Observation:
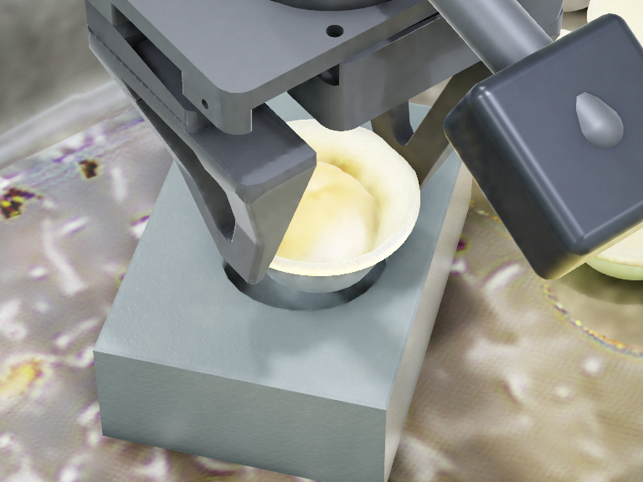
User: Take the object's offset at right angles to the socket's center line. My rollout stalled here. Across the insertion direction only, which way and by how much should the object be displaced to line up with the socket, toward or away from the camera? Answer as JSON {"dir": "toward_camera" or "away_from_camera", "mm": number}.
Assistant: {"dir": "away_from_camera", "mm": 3.2}
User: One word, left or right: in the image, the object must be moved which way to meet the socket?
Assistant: left
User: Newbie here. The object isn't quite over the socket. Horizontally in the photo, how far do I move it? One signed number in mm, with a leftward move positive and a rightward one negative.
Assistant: +3.4 mm
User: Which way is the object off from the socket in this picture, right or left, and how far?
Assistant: Right, 3.4 mm
